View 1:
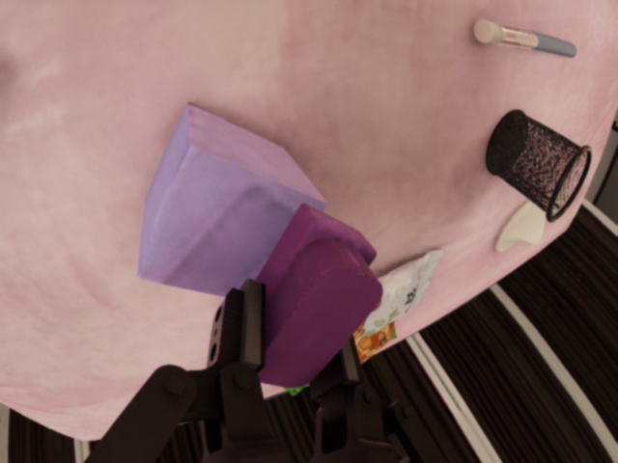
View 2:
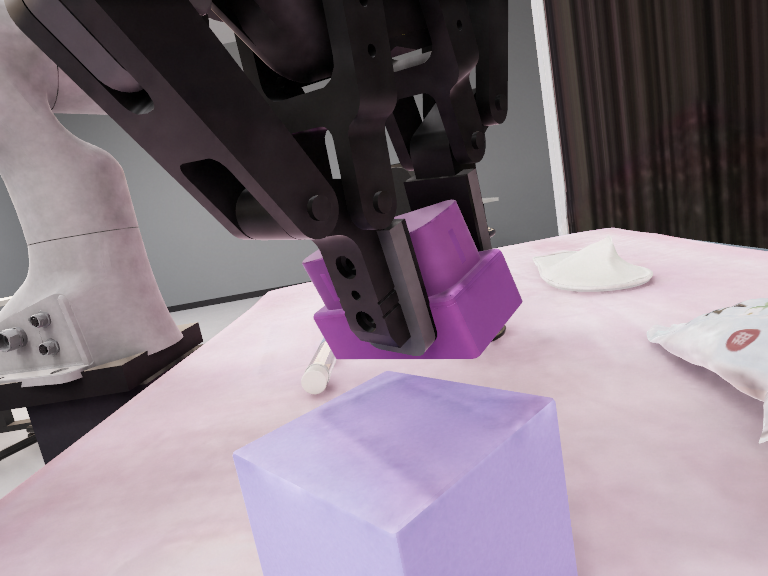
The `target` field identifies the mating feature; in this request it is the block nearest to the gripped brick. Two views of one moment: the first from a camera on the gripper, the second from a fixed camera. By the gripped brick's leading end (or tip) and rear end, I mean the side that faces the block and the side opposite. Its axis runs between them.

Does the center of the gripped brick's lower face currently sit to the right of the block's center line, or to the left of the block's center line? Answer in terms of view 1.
Right
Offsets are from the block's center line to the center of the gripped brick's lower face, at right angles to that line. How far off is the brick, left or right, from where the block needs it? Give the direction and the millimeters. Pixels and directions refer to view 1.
21.1 mm right
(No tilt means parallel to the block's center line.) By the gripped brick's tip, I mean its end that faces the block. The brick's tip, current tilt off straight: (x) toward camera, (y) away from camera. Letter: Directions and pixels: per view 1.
y
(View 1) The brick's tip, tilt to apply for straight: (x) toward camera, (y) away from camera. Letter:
x
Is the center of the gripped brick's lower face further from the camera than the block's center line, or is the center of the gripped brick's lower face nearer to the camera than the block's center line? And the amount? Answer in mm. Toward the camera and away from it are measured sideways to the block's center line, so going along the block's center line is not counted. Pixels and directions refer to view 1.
14.1 mm further
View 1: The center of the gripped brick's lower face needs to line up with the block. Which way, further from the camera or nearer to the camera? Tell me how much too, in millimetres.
14.1 mm nearer
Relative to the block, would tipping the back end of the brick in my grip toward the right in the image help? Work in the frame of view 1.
Yes
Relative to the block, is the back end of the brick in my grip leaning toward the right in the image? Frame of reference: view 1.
No
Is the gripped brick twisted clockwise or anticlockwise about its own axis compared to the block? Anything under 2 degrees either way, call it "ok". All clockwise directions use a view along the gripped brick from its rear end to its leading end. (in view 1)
ok
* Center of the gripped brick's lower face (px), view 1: [294, 278]
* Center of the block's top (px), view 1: [229, 243]
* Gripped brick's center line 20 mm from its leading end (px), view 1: [303, 307]
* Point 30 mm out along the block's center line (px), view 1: [244, 295]
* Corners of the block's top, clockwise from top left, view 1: [189, 144], [330, 204], [257, 303], [135, 281]
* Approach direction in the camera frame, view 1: [-0.37, -0.61, 0.70]
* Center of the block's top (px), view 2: [390, 424]
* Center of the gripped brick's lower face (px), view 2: [421, 332]
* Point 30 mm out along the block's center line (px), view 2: [371, 327]
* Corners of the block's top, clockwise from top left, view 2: [229, 451], [386, 368], [556, 396], [398, 538]
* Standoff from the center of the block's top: 19.9 mm
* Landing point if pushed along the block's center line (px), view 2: [431, 388]
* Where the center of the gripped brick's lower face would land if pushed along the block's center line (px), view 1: [280, 248]
